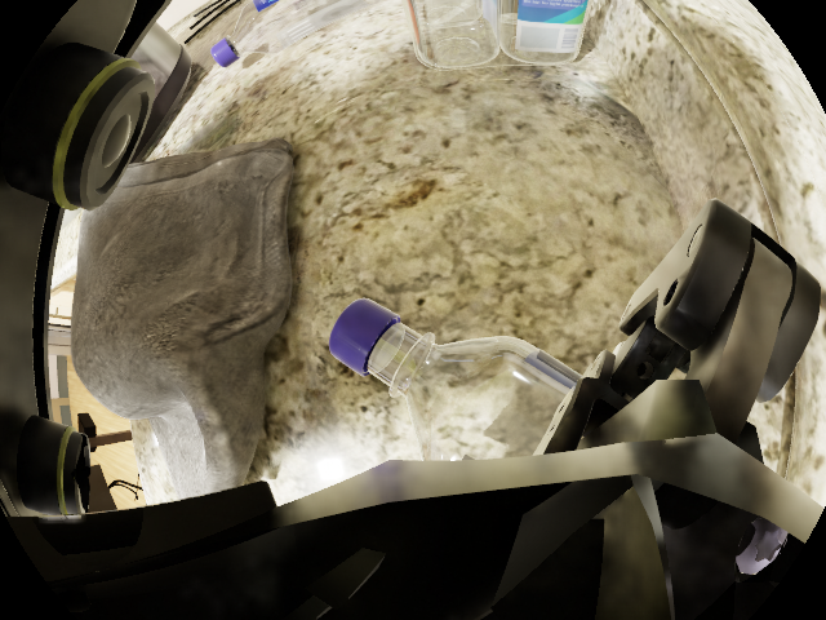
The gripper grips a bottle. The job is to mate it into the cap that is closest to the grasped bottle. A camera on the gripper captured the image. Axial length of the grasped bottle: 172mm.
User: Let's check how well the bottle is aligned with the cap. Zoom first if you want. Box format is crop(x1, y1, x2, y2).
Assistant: crop(330, 200, 560, 430)
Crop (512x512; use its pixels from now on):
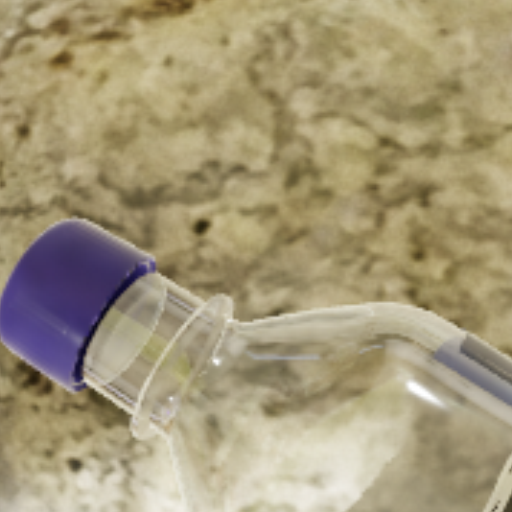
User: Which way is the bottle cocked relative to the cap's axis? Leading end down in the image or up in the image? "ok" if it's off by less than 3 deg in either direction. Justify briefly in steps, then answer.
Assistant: Leading end at (124, 329)
50 mm back along its center line: (347, 470)
If it were straight, that would be at (350, 460)
The difference has a component of 9.7 px down in the image
At about 5.44 px/mm, that's 9.7 / 5.44 = 1.8 mm
Its rear end leans asin(1.8 / 50) = 2° that way, so its leading end points up in the image
Answer: ok
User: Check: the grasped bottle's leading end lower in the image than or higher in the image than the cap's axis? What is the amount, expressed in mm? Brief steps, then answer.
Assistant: Leading end at (124, 329), cap at (114, 326)
Gap along the axis ≈ 2.4 mm
Pushed straight in, it lands at (113, 323)
Its miss has a component of 1.9 px up in the image
Scale that way ≈ 5.09 px/mm
Offset = 1.9 / 5.09 = 0.4 mm
Answer: 0.4 mm higher
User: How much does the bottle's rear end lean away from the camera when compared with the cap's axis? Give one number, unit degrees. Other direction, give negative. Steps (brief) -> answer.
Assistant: If it were straight, the bottle would be seen about 78° from end-on
It's seen about 71° from end-on
Its rear end leans 78 - 71 = 7° towards the camera, so its leading end points away from the camera
Answer: -7
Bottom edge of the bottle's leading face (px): (88, 383)
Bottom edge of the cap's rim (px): (76, 389)
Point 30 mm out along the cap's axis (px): (246, 404)
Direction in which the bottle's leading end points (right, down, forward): [-0.82, -0.48, 0.32]
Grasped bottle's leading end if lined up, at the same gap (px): (124, 332)
